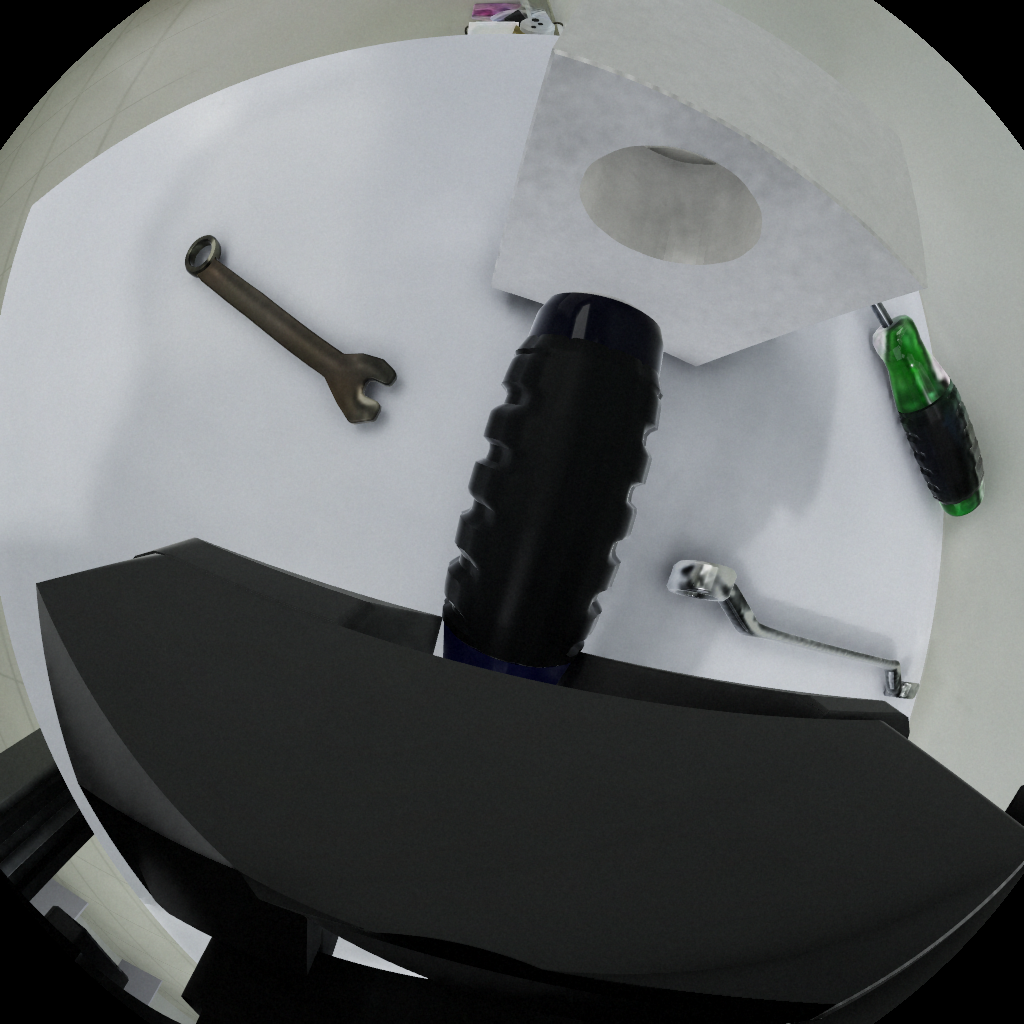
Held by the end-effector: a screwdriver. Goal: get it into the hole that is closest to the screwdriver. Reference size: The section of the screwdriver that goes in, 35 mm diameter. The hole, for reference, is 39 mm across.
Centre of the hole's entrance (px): [670, 212]
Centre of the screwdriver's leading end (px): [607, 307]
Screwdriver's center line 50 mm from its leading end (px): [542, 530]
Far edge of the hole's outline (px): [655, 258]
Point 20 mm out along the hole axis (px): [653, 286]
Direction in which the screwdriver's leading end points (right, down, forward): [0.28, -0.95, -0.15]
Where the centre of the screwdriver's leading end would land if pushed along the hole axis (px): [627, 229]

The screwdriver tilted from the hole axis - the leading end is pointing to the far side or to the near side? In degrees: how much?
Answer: Near side, 5°

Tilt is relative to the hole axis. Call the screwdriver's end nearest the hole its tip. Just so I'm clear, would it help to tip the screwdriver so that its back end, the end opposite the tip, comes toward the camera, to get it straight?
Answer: Yes

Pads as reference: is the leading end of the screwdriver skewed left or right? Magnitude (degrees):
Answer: 0°

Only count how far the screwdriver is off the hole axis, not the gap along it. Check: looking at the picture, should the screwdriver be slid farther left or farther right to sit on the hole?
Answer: Farther right

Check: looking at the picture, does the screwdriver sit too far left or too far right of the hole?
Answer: Too far left

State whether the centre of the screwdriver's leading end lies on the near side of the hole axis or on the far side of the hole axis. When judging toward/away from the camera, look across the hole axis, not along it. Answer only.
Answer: Far side
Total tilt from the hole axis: 5°
